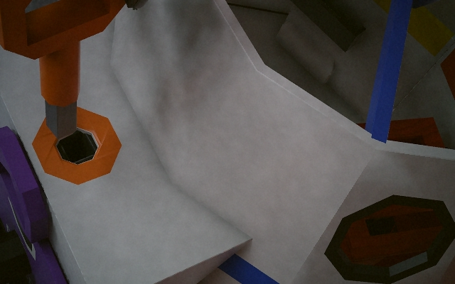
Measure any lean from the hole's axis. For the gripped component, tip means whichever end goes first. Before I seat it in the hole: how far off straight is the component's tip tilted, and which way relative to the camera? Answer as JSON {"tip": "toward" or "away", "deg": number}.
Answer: {"tip": "toward", "deg": 9}

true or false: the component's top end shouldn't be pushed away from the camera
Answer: true

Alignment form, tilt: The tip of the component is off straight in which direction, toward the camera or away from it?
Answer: The tip is off straight by 9° toward the camera.

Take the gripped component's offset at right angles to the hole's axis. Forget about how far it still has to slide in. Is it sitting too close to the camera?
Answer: Yes

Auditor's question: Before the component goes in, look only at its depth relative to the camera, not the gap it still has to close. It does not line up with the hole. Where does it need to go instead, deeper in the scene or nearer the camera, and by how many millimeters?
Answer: Deeper in the scene, 5 mm

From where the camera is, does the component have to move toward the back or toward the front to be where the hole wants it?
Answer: back

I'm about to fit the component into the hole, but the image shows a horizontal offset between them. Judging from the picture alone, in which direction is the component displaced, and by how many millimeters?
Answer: Left, 6 mm.

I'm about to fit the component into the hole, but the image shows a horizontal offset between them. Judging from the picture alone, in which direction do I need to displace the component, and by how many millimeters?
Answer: Right, 6 mm.

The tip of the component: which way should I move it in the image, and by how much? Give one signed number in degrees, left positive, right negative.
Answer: 3°

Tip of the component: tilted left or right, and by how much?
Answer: Right by 3°
